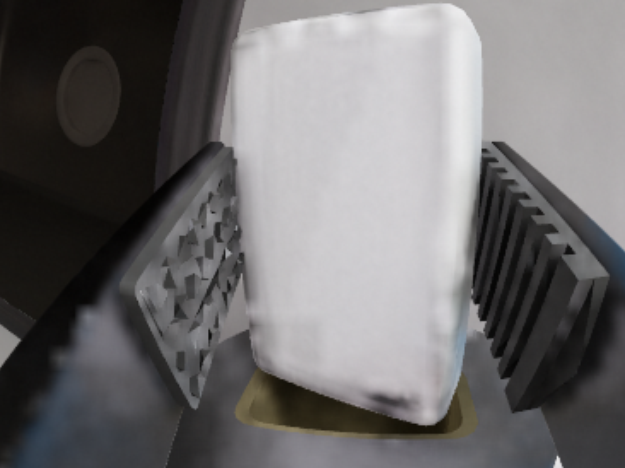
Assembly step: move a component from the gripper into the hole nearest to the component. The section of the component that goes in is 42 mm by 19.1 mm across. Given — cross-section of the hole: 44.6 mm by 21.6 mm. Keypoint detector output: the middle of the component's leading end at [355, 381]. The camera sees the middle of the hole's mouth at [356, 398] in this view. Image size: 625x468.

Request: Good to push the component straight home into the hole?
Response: Not yet. Twist the component 20° counterclockwise, as seen from its back end. Then slide it straight in.
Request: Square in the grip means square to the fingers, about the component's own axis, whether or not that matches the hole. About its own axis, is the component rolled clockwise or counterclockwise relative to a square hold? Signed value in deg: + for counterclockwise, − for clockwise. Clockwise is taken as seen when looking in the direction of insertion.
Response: -27
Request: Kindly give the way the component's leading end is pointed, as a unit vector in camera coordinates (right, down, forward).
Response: [0.00, 0.99, 0.15]
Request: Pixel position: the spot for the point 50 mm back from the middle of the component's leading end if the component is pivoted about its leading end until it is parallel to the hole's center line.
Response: [348, 135]
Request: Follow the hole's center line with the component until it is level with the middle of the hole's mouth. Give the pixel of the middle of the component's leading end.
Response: [355, 400]
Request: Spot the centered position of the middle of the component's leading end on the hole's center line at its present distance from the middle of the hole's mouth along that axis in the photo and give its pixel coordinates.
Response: [355, 380]
